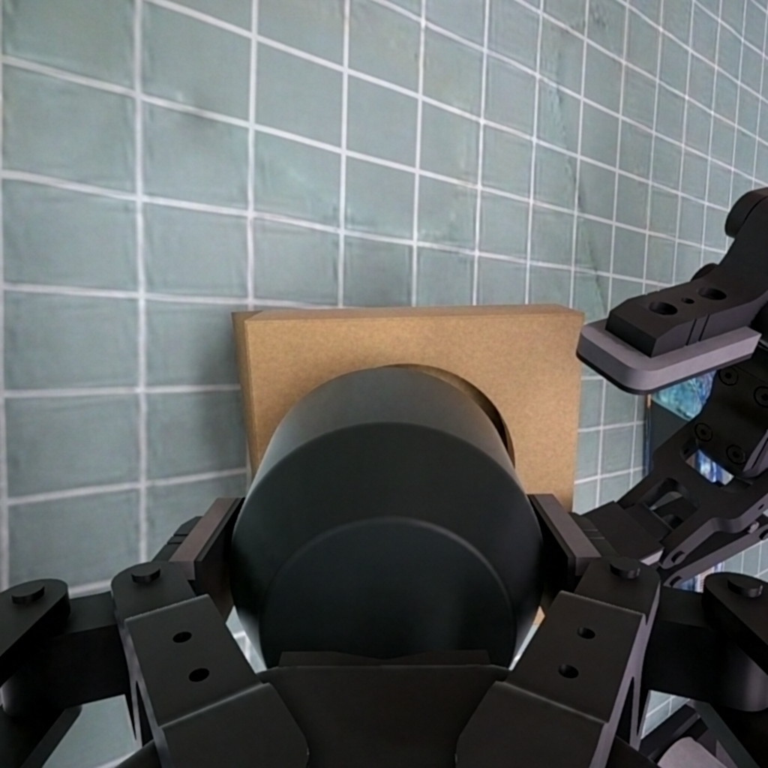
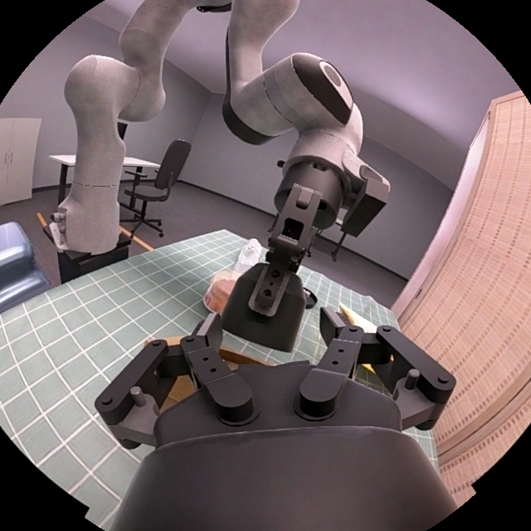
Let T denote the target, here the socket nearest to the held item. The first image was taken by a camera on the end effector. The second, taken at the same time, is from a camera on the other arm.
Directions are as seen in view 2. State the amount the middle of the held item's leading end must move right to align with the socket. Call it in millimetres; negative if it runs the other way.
-5.2
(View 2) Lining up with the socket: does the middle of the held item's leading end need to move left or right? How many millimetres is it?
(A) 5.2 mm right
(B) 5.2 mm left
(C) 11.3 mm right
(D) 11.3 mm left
B
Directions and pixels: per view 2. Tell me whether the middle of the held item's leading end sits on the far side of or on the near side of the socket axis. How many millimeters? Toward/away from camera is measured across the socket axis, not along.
6.7 mm to the far side
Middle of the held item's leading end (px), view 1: (386, 488)
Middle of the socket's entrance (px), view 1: (405, 470)
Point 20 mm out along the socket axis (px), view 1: (407, 495)
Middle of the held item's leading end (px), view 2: (254, 338)
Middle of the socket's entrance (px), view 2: (239, 362)
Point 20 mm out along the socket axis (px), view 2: (246, 342)
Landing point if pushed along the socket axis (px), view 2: (245, 362)
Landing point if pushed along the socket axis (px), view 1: (385, 458)
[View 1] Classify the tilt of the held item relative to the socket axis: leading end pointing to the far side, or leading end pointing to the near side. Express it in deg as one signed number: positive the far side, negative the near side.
1
